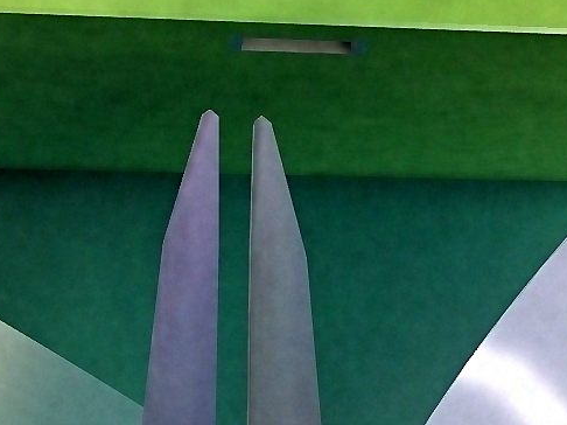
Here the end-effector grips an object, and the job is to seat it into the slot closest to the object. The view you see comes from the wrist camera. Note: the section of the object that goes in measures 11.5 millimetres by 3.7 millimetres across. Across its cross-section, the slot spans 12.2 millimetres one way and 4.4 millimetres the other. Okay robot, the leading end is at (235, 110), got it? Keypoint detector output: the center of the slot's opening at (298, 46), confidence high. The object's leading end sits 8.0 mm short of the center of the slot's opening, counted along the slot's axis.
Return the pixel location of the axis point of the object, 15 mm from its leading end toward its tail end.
(233, 255)
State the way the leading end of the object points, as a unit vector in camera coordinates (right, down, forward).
[0.00, -0.97, 0.25]
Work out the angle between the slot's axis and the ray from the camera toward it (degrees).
72 deg
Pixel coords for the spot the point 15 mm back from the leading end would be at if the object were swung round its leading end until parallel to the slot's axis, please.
(232, 256)
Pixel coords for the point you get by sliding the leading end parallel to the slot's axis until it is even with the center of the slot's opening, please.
(236, 36)
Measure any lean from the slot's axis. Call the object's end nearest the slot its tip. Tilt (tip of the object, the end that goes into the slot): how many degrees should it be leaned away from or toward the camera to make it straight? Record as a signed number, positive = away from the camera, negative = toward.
-5°
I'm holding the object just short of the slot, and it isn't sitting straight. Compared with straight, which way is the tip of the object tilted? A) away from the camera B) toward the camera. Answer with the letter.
A
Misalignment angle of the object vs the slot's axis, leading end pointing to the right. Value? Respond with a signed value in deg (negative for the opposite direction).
0
